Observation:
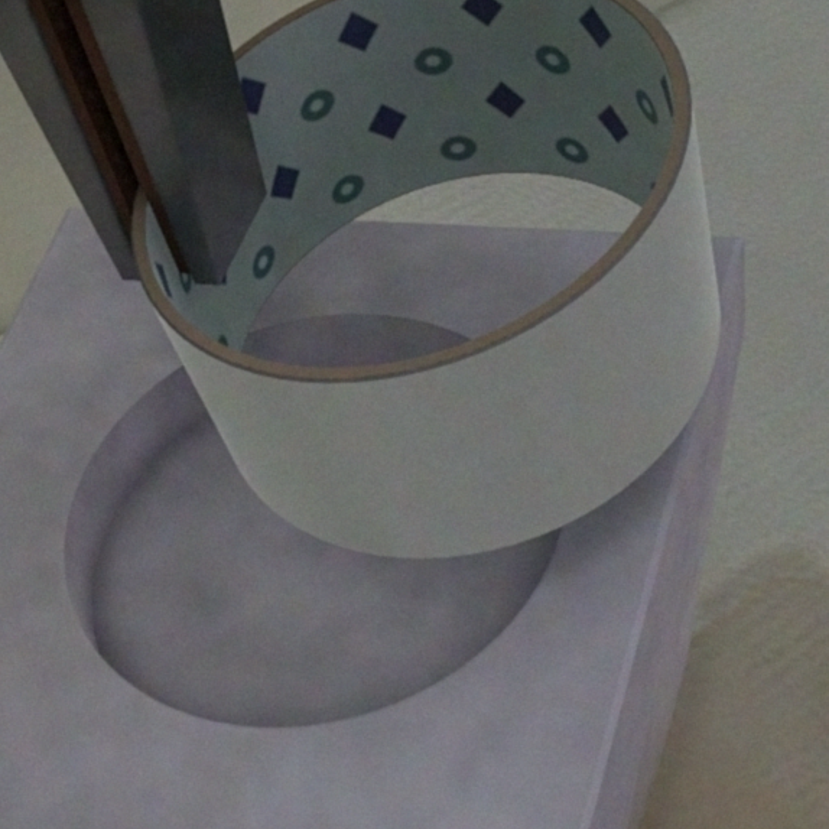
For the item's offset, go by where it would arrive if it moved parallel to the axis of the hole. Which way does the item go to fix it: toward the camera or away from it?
Toward the camera, 10 mm.

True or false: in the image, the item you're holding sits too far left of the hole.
False

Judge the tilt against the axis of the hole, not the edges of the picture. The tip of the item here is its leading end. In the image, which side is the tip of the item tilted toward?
Right
